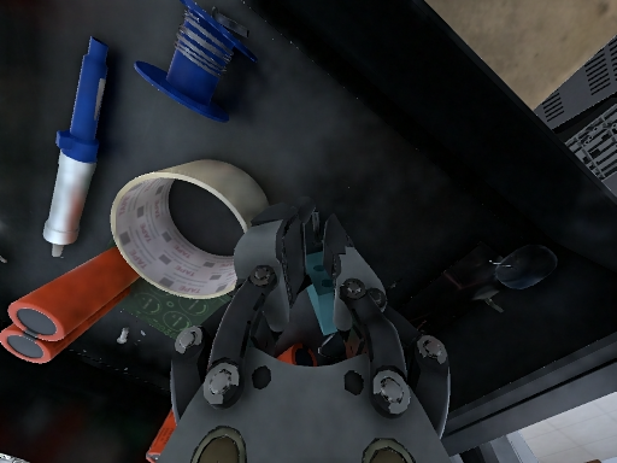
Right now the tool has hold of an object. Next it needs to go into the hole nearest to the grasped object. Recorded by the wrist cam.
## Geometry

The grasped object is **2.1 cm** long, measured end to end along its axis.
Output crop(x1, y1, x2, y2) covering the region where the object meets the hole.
crop(250, 170, 380, 300)
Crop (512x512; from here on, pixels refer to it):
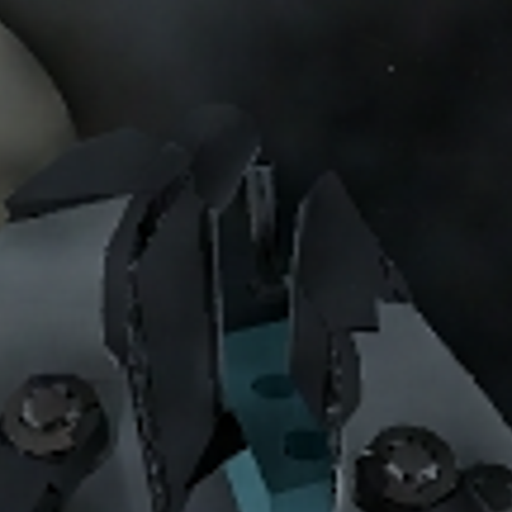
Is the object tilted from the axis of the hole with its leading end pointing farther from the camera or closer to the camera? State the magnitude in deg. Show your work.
If it were straight, the object would be seen about 62° from end-on
It's seen about 66° from end-on
Its back end leans 66 - 62 = 4° farther from the camera, so its leading end points closer to the camera
Answer: 4 degrees closer
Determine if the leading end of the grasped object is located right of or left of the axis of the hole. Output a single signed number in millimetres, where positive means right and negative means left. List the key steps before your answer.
Leading end at (272, 293), hole at (306, 444)
Gap along the axis ≈ 29.3 mm
Pushed straight in, it lands at (292, 444)
Its miss has a component of 13.5 px left
Scale that way ≈ 5.89 px/mm
Offset = 13.5 / 5.89 = 2.3 mm
Answer: -2.3
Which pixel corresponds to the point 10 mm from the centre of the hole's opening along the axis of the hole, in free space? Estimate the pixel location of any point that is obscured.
(300, 396)
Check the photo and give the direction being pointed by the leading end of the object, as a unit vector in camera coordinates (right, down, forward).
[0.11, 0.93, 0.34]
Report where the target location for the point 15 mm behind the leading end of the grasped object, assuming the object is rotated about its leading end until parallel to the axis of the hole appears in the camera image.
(260, 204)
